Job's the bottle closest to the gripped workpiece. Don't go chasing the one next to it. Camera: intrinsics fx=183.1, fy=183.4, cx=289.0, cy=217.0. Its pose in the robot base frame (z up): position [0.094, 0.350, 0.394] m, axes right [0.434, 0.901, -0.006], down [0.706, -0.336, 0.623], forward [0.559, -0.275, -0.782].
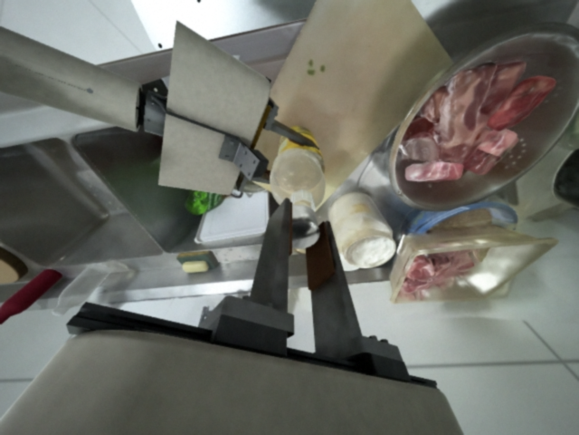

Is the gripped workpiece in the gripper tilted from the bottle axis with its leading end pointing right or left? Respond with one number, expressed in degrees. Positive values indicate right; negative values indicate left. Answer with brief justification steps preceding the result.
Leading end at (298, 219)
20 mm back along its center line: (299, 236)
If it were straight, that would be at (299, 237)
The difference has a component of 0.5 px right
At about 1.37 px/mm, that's 0.5 / 1.37 = 0.4 mm
Its tail end leans asin(0.4 / 20) = 1° that way, so its leading end points left
So: -1
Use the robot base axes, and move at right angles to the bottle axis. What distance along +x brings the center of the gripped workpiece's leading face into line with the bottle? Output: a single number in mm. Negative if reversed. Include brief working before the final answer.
Move right ≈ 4.2 mm, along [0.35, 0.94, 0.00]
Move farther from the camera ≈ 5.2 mm, along [0.94, -0.35, 0.00]
x: 4.2 × 0.35 + 5.2 × 0.94 = 6.4 mm
So: 6.4
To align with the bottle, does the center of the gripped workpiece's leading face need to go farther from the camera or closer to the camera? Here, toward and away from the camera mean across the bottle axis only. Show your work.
Leading end at (298, 219), bottle at (302, 209)
Gap along the axis ≈ 20.6 mm
Pushed straight on, it lands at (297, 205)
Its miss has a component of 4.6 px closer to the camera
Scale that way ≈ 0.89 px/mm
Offset = 4.6 / 0.89 = 5.2 mm
So: Farther
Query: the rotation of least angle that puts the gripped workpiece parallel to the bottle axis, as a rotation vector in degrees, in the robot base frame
[1, 0, 0]
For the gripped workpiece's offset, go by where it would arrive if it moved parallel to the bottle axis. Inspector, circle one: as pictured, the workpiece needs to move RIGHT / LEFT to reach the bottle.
Right
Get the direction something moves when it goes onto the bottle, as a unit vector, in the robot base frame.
[0.00, 0.00, -1.00]
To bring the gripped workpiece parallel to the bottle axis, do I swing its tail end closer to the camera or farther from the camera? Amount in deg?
0°
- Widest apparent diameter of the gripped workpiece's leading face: 37 px
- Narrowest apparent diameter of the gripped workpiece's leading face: 28 px
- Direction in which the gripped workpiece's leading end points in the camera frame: [-0.01, -0.62, 0.79]
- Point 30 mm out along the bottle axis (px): (304, 231)
